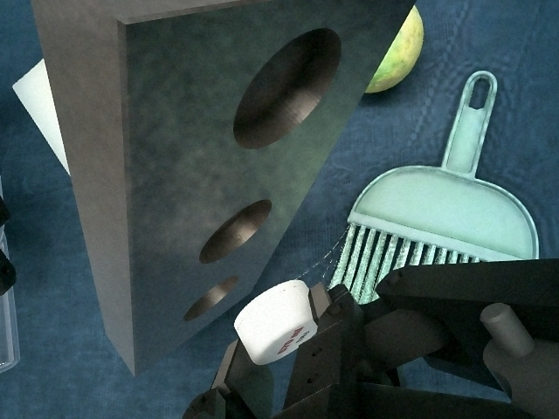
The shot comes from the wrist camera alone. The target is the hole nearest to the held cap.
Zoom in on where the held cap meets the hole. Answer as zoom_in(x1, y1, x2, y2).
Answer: zoom_in(140, 140, 350, 350)
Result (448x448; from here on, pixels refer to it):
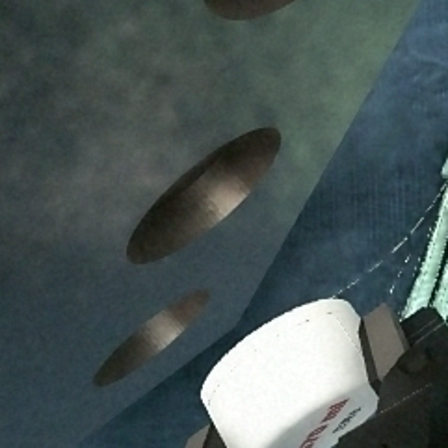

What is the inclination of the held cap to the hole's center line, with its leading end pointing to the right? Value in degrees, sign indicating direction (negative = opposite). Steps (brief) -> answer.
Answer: Leading end at (277, 351)
10 mm back along its center line: (304, 396)
If it were straight, that would be at (312, 393)
The difference has a component of 7.4 px to the left
At about 5.57 px/mm, that's 7.4 / 5.57 = 1.3 mm
Its rear end leans asin(1.3 / 10) = 7° that way, so its leading end points to the right
Answer: 7

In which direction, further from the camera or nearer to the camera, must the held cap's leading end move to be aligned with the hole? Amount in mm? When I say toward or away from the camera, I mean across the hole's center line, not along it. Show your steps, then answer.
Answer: Leading end at (277, 351), hole at (207, 197)
Gap along the axis ≈ 29.1 mm
Pushed straight in, it lands at (181, 237)
Its miss has a component of 14.0 px further from the camera
Scale that way ≈ 1.52 px/mm
Offset = 14.0 / 1.52 = 9.2 mm
Answer: nearer, 9.2 mm

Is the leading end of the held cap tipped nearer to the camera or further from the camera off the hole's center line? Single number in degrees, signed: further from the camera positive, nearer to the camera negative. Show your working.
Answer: If it were straight, the held cap would be seen about 84° from end-on
It's seen about 70° from end-on
Its rear end leans 84 - 70 = 14° nearer to the camera, so its leading end points further from the camera
Answer: 14

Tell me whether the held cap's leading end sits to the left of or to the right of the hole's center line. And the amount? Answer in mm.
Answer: left, 8.6 mm
